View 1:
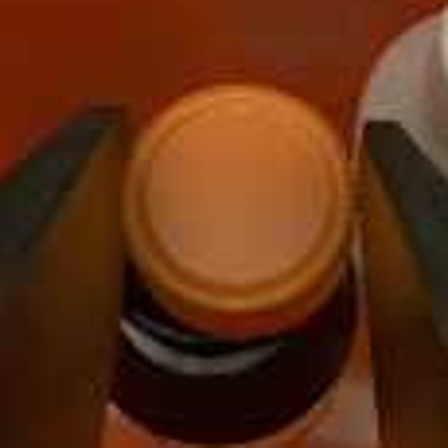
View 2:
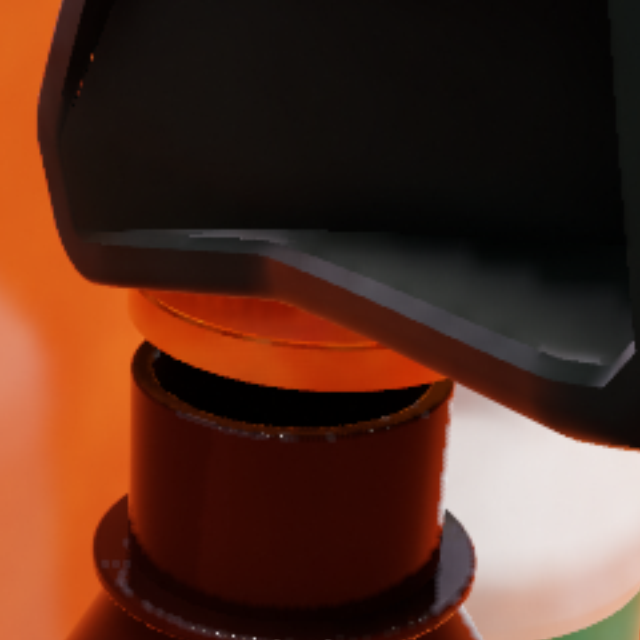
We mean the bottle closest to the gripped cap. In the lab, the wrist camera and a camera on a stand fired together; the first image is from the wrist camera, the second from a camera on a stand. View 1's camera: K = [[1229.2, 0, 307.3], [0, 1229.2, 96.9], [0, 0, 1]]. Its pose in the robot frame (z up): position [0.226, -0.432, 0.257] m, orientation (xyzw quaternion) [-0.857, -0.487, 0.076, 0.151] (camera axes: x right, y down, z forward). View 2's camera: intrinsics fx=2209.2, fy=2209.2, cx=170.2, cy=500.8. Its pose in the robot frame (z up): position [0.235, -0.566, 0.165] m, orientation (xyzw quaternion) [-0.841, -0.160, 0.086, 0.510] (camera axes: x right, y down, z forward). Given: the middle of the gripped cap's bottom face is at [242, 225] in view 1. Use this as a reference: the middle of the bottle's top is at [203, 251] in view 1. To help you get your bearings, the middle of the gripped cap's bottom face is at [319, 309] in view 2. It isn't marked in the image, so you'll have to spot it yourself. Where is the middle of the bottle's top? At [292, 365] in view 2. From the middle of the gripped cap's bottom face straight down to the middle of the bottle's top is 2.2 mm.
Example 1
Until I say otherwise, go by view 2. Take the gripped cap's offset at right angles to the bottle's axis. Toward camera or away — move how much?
6 mm toward the camera.
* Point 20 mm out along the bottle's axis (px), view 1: [192, 214]
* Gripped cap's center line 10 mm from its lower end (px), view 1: [239, 207]
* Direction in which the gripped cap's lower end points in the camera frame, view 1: [-0.01, 0.32, 0.95]
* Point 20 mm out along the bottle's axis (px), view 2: [305, 102]
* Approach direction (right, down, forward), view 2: [-0.02, 0.89, 0.47]
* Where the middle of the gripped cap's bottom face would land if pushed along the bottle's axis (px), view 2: [318, 336]
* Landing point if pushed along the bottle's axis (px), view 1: [243, 228]
